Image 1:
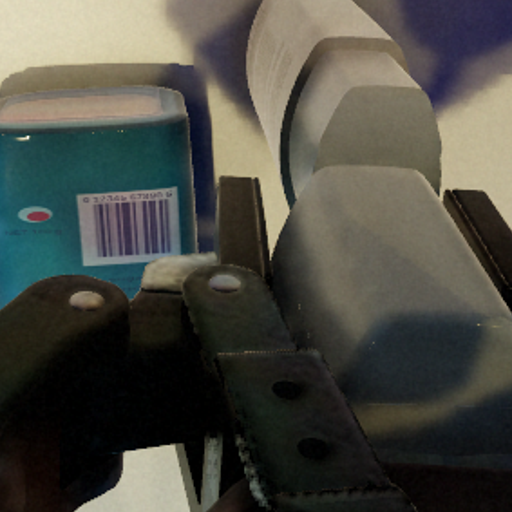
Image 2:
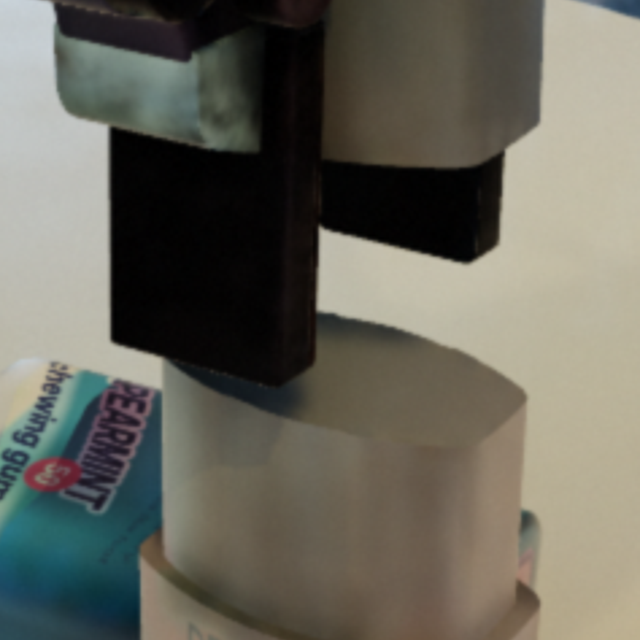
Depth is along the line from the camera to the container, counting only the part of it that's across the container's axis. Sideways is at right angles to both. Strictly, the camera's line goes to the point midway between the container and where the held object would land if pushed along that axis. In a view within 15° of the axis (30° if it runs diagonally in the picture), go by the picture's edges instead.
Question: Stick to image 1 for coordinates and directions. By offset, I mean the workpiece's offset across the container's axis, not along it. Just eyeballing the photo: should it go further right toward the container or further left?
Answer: It should go further right.
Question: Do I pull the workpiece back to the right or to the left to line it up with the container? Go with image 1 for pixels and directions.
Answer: right
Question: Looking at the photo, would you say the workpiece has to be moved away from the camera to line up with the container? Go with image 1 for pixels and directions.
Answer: No
